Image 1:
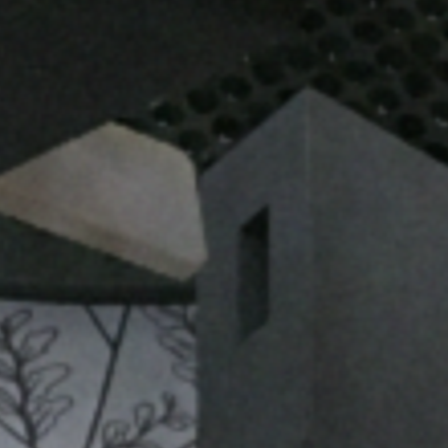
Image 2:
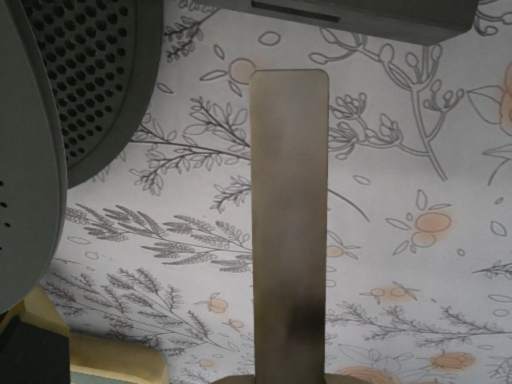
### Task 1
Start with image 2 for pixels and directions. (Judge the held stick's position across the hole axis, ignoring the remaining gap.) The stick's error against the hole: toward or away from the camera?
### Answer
Toward
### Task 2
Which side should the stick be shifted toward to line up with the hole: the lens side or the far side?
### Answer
the far side
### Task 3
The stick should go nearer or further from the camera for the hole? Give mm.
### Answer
Further, 3 mm.
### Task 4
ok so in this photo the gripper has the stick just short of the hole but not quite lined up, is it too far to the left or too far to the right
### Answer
too far to the right
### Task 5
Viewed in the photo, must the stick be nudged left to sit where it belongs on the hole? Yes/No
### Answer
Yes
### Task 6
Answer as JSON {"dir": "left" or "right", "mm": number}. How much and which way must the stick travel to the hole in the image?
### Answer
{"dir": "left", "mm": 1}
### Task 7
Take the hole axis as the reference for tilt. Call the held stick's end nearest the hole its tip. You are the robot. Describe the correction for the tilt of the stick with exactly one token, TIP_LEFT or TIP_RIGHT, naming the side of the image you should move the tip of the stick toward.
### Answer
TIP_RIGHT
